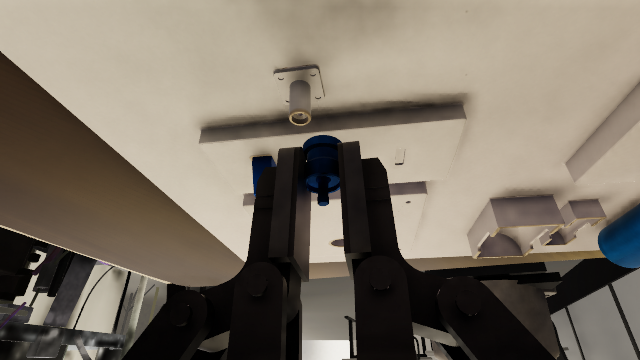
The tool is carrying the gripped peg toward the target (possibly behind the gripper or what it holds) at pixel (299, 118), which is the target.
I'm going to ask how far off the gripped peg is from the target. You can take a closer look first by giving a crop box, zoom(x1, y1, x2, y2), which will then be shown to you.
zoom(260, 60, 400, 200)
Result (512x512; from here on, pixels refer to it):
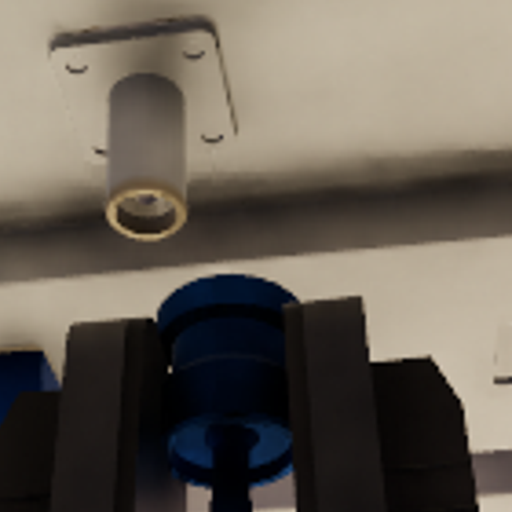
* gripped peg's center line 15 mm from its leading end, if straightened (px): (232, 456)
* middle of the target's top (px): (145, 215)
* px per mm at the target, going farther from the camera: 6.5
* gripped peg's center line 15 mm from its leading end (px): (232, 455)
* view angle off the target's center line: 50 degrees
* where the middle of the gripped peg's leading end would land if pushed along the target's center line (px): (230, 203)

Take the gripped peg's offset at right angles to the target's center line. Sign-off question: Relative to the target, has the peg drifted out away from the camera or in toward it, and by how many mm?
In toward the camera, 2.0 mm

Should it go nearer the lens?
No
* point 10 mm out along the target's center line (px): (143, 296)
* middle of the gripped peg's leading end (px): (231, 315)
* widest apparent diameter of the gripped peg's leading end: 151 px
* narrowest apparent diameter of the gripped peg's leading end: 86 px
